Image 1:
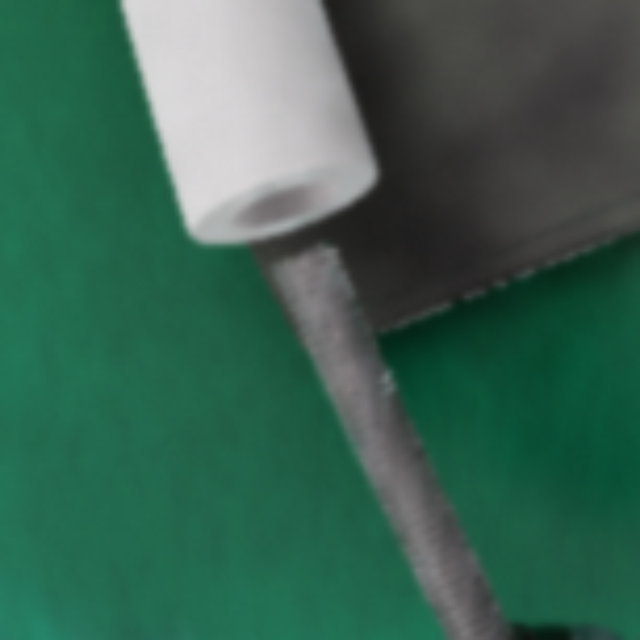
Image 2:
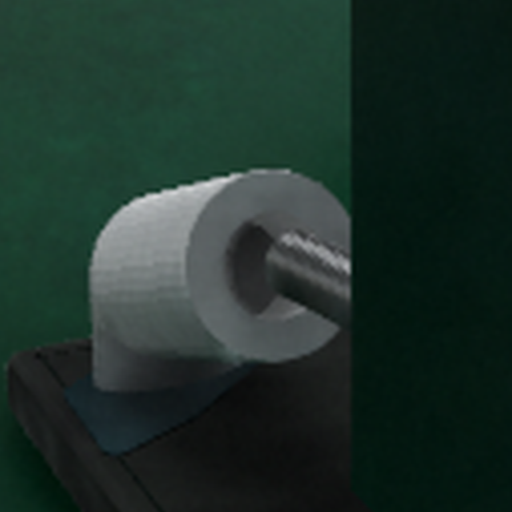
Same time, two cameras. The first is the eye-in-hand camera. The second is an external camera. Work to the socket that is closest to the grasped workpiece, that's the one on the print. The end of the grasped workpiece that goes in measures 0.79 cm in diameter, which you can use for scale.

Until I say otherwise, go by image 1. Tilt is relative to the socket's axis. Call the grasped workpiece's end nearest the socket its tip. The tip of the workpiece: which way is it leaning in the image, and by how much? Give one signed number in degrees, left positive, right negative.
5°
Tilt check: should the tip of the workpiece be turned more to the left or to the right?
right
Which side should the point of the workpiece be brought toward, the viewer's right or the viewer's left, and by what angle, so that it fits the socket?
The viewer's right, 5°
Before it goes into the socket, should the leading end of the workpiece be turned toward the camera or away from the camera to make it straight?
away
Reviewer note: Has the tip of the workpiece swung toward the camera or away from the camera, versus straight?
The tip has swung 14° toward the camera.
